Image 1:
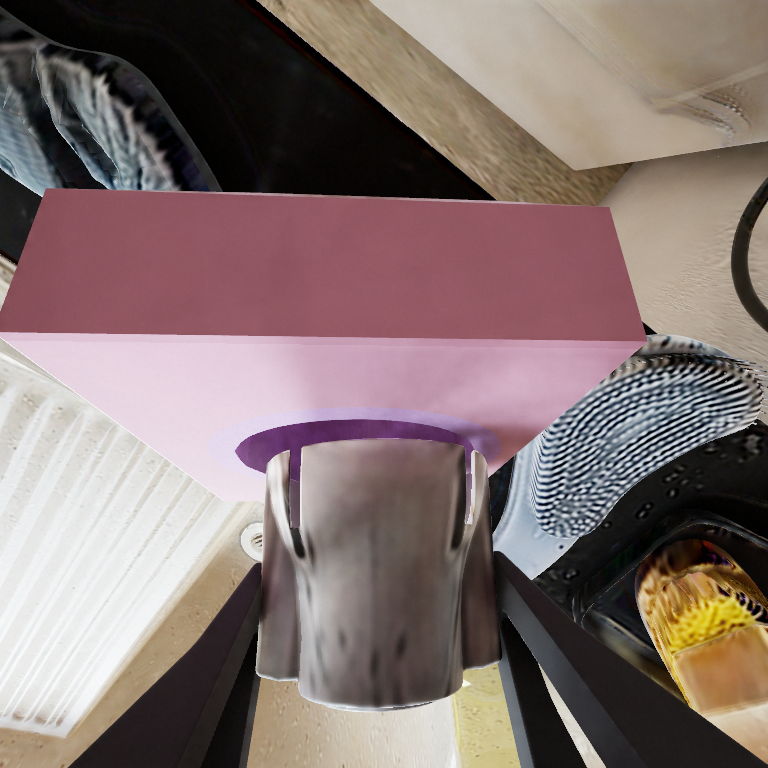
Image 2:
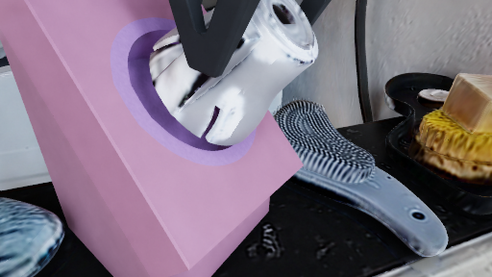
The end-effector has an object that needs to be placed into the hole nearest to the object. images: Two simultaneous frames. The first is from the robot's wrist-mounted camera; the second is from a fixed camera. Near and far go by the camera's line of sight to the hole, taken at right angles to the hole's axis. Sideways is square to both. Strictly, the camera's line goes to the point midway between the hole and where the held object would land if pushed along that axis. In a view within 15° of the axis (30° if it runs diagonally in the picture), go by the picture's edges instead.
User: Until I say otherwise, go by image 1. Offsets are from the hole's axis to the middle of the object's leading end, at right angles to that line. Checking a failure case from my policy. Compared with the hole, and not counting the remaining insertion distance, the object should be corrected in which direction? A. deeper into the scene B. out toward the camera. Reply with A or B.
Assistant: B

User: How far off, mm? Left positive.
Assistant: -5.9 mm

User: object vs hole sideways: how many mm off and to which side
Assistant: 5.9 mm, right
